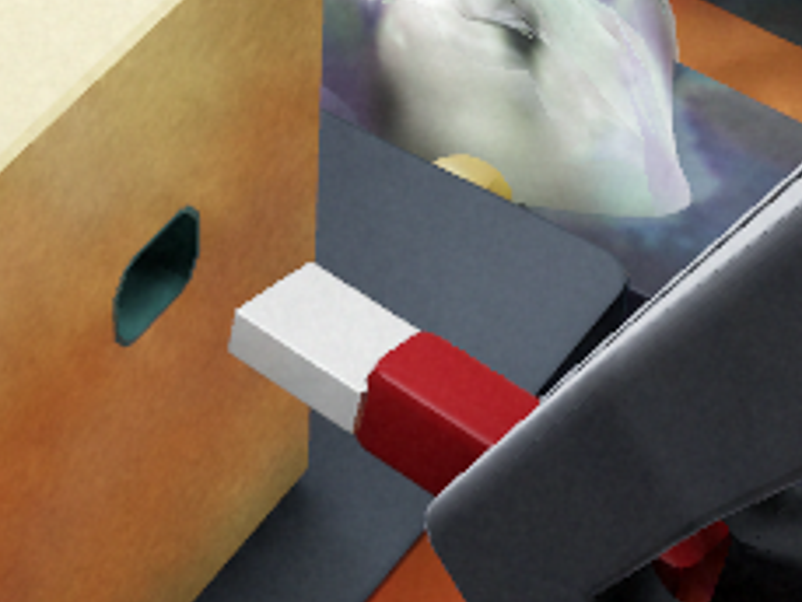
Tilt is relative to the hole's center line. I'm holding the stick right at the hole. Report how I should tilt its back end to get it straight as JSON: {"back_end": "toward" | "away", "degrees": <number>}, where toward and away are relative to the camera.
{"back_end": "away", "degrees": 2.8}

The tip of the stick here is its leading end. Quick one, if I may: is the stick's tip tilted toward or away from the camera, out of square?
Away

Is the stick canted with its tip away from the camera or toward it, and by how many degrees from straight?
Tip away from the camera, 2.8°

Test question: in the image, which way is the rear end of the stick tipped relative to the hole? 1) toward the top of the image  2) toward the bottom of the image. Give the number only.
2

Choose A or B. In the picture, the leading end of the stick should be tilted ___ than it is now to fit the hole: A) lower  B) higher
A

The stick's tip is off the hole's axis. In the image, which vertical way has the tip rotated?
Up

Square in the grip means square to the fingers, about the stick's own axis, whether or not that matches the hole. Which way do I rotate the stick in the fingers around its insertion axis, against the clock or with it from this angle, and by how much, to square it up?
Against the clock, 11.2°

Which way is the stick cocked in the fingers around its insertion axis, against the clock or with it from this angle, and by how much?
With the clock, 11.2°

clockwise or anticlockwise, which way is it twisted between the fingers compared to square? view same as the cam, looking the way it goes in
clockwise

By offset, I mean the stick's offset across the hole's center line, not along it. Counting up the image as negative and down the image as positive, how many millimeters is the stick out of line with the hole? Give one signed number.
-1.8 mm

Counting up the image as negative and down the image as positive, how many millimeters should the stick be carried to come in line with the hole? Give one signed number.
+1.8 mm

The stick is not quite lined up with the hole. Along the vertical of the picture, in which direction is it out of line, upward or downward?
Upward

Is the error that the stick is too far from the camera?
No
